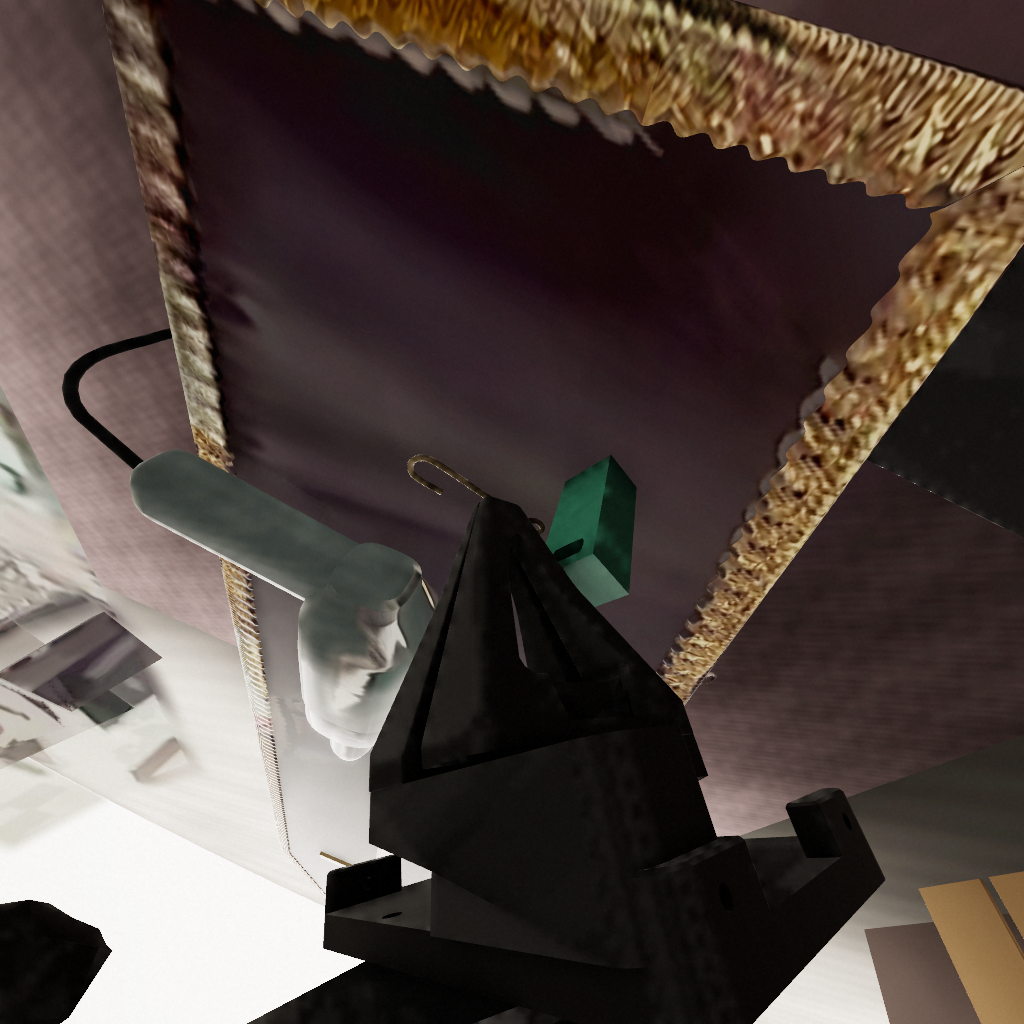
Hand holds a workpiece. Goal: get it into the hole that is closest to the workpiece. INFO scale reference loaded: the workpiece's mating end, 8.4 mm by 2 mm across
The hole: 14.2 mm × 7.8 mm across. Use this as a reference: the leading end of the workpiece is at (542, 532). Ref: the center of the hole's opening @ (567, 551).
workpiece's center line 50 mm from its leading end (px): (415, 454)
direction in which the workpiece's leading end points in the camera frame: [0.80, 0.50, 0.35]
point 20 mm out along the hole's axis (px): (530, 510)
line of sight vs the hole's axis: 64°
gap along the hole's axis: 10.5 mm
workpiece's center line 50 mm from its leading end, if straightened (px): (441, 422)
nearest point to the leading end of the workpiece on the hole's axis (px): (548, 530)
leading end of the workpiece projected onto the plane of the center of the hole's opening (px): (561, 553)
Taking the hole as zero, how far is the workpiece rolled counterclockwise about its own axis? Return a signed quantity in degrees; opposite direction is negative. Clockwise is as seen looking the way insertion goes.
-1
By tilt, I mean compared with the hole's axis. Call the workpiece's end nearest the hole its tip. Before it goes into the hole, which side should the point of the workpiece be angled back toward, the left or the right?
It should be angled back toward the left.
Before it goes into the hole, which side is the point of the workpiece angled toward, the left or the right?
It's angled toward the right.
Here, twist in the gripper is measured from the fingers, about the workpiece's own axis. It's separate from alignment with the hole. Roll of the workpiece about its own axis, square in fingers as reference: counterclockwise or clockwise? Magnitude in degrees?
clockwise, 1°
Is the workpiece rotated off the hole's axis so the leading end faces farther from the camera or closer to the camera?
farther
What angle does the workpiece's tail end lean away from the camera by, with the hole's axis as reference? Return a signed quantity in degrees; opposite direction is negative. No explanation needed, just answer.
-4
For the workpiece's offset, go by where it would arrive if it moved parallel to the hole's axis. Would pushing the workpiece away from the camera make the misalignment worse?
Yes
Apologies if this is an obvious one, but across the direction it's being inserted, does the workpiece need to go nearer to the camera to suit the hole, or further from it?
nearer
